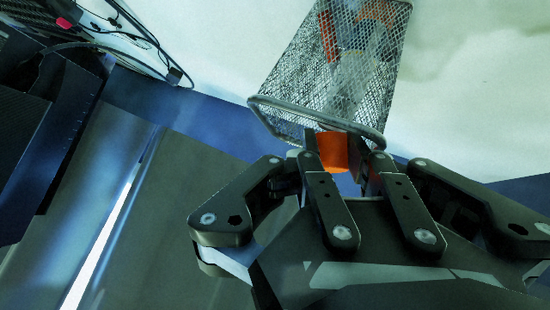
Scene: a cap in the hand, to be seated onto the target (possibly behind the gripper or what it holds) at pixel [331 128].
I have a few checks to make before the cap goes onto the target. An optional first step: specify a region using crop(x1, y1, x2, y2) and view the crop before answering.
crop(280, 90, 380, 190)
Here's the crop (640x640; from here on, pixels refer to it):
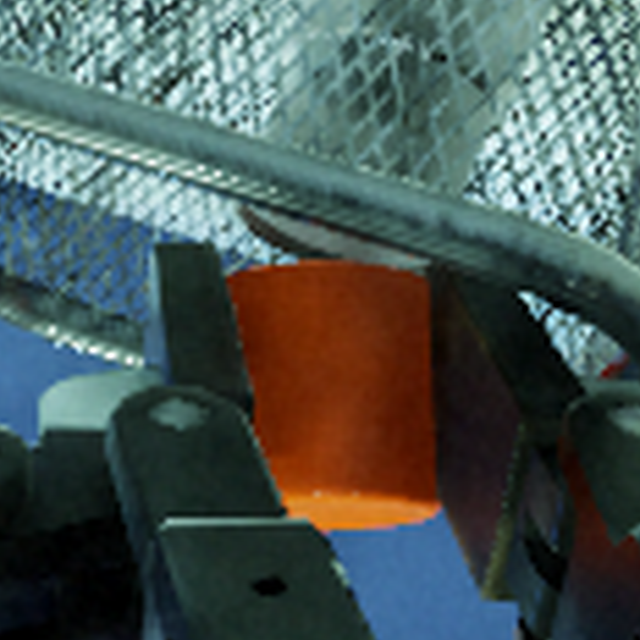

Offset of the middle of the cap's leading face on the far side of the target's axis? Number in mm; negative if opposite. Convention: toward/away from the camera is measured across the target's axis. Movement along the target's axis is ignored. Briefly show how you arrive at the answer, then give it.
Leading end at [309, 296], target at [329, 242]
Gap along the axis ≈ 6.2 mm
Pushed straight on, it lands at [328, 247]
Its miss has a component of 5.5 px further from the camera
Scale that way ≈ 2.65 px/mm
Offset = 5.5 / 2.65 = 2.1 mm
Answer: 2.1

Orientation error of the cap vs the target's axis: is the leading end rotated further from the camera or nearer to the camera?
further

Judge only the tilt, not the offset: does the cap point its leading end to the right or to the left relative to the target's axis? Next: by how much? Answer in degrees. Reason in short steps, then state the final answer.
Leading end at [309, 296]
20 mm back along its center line: [314, 469]
If it were straight, that would be at [244, 457]
The difference has a component of 68.5 px to the right
At about 9.13 px/mm, that's 68.5 / 9.13 = 7.5 mm
Its rear end leans asin(7.5 / 20) = 22° that way, so its leading end points to the left
Answer: 22° left
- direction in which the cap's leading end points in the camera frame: [0.02, -0.98, 0.21]
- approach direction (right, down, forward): [0.39, -0.92, 0.11]
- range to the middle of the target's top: 17.5 cm
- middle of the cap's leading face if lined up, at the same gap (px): [309, 291]
